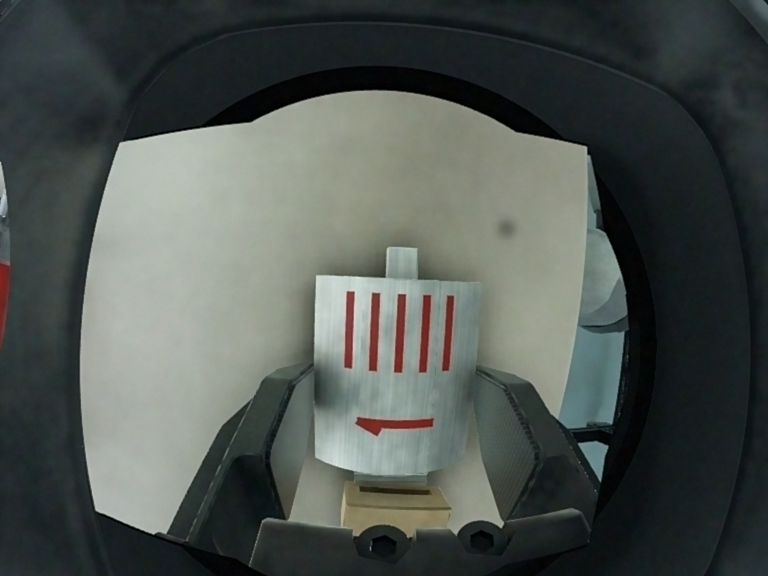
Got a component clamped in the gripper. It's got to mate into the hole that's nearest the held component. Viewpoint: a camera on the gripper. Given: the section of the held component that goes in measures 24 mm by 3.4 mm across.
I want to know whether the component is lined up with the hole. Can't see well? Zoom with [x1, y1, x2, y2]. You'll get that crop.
[250, 246, 580, 576]
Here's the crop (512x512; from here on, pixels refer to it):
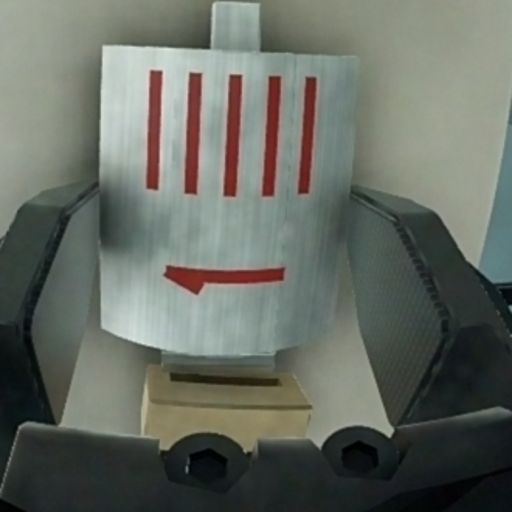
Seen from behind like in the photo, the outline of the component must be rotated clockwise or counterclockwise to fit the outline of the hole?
counterclockwise
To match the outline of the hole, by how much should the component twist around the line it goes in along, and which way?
Anticlockwise, 4°.
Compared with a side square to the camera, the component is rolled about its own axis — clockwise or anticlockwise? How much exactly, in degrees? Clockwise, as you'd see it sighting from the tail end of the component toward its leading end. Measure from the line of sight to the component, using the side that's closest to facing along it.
anticlockwise, 5°
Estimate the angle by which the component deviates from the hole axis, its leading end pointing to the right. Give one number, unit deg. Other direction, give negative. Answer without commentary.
5
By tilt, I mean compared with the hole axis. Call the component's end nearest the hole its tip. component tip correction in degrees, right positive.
-5
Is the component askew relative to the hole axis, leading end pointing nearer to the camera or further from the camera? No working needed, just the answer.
further
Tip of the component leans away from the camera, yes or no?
Yes
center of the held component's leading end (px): (217, 370)
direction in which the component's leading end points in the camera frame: [-0.04, 1.00, 0.03]
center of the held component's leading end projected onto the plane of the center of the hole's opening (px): (215, 378)
